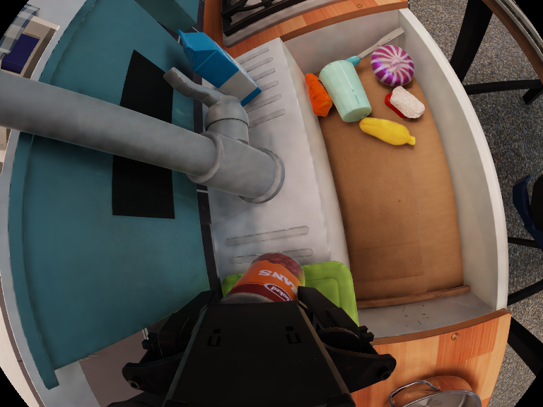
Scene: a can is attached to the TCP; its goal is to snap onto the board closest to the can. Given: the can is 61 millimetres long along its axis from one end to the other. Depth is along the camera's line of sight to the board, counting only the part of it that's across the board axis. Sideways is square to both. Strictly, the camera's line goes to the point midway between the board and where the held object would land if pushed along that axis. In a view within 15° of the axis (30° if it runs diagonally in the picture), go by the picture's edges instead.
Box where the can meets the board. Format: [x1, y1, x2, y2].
[100, 77, 430, 407]
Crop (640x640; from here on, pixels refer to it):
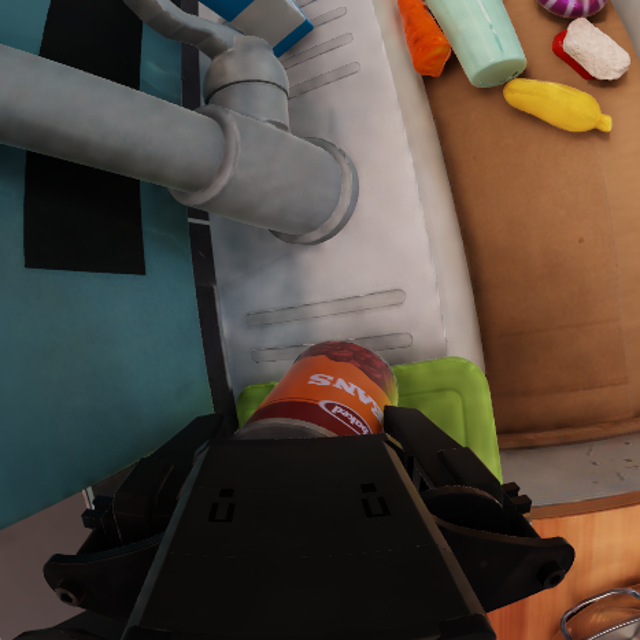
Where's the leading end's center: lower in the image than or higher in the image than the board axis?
Higher
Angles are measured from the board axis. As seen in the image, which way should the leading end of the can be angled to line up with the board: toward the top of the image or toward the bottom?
bottom
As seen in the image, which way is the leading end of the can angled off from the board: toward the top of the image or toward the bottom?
top
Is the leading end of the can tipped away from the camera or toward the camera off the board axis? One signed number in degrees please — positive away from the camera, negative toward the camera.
1
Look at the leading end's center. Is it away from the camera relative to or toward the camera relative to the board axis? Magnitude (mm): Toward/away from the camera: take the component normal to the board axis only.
Toward, 26.3 mm
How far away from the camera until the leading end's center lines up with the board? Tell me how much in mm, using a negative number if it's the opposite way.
26.3
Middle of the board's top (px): (344, 459)
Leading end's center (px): (342, 391)
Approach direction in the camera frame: [0.44, 0.06, 0.90]
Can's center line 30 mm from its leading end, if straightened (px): (304, 412)
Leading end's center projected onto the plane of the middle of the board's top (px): (353, 385)
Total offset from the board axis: 35.3 mm
